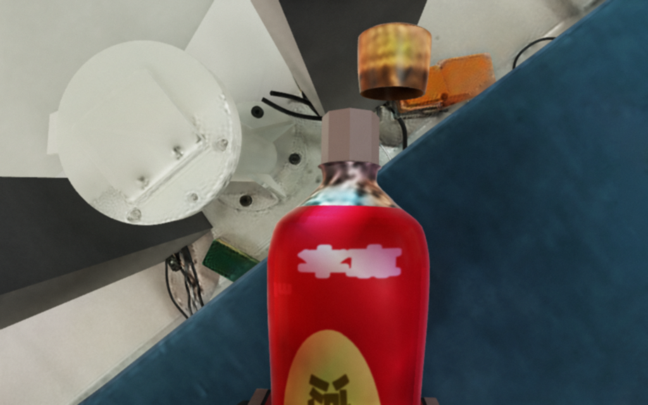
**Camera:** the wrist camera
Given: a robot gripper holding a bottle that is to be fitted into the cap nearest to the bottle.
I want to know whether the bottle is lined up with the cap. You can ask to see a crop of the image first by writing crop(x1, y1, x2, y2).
crop(240, 50, 490, 300)
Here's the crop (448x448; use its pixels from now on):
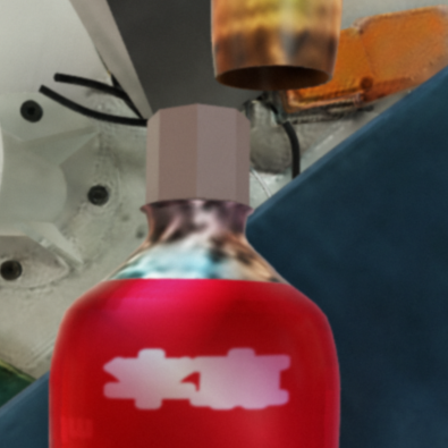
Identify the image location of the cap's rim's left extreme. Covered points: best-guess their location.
(218, 78)
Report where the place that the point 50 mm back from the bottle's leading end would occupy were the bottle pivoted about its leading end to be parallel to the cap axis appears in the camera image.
(191, 324)
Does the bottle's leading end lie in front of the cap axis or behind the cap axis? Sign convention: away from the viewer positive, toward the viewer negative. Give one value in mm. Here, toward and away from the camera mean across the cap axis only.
+0.7
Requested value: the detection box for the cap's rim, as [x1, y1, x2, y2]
[219, 65, 329, 90]
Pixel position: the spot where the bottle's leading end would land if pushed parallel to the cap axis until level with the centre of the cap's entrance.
(199, 79)
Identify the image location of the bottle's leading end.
(198, 120)
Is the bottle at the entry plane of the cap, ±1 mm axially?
No
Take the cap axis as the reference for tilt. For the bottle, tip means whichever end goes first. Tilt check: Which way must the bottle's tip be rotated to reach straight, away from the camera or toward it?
The tip must be rotated 8° toward the camera.
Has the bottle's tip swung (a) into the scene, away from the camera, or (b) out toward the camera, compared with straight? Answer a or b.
a
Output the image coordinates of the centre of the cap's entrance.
(273, 78)
